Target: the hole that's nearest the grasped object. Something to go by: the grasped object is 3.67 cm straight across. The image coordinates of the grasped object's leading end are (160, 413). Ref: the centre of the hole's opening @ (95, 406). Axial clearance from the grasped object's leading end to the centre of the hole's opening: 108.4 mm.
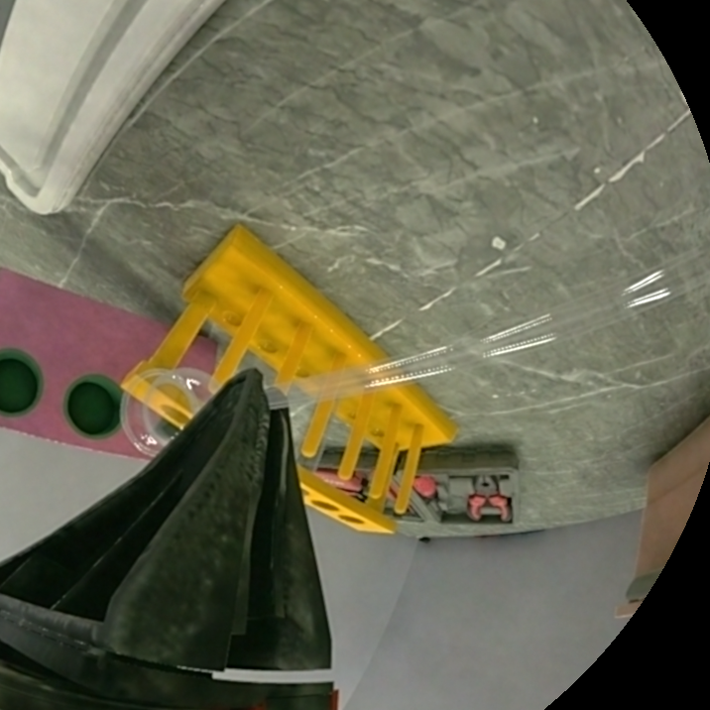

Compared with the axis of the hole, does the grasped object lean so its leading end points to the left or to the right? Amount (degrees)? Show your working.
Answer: Leading end at (160, 413)
50 mm back along its center line: (244, 401)
If it were straight, that would be at (228, 404)
The difference has a component of 16.2 px to the right
At about 2.79 px/mm, that's 16.2 / 2.79 = 5.8 mm
Its rear end leans asin(5.8 / 50) = 7° that way, so its leading end points to the left
Final answer: Left, 7°
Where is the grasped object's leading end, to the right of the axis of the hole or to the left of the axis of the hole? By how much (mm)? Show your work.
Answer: Leading end at (160, 413), hole at (95, 406)
Gap along the axis ≈ 108.4 mm
Pushed straight in, it lands at (99, 419)
Its miss has a component of 4.8 px to the right
Scale that way ≈ 1.4 px/mm
Offset = 4.8 / 1.4 = 3.4 mm
Final answer: Right, 3.4 mm
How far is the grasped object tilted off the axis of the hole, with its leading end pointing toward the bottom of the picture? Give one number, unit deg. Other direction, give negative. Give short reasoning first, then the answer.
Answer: Leading end at (160, 413)
50 mm back along its center line: (244, 401)
If it were straight, that would be at (228, 404)
The difference has a component of 3.5 px toward the top of the picture
At about 3.35 px/mm, that's 3.5 / 3.35 = 1.0 mm
Its rear end leans asin(1.0 / 50) = 1° that way, so its leading end points toward the bottom of the picture
Final answer: +1
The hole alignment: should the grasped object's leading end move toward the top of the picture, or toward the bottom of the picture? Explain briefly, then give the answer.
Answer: Leading end at (160, 413), hole at (95, 406)
Gap along the axis ≈ 108.4 mm
Pushed straight in, it lands at (99, 419)
Its miss has a component of 12.0 px toward the bottom of the picture
Scale that way ≈ 1.44 px/mm
Offset = 12.0 / 1.44 = 8.3 mm
Final answer: Up
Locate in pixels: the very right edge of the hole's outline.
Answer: (123, 409)
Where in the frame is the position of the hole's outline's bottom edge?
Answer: (94, 436)
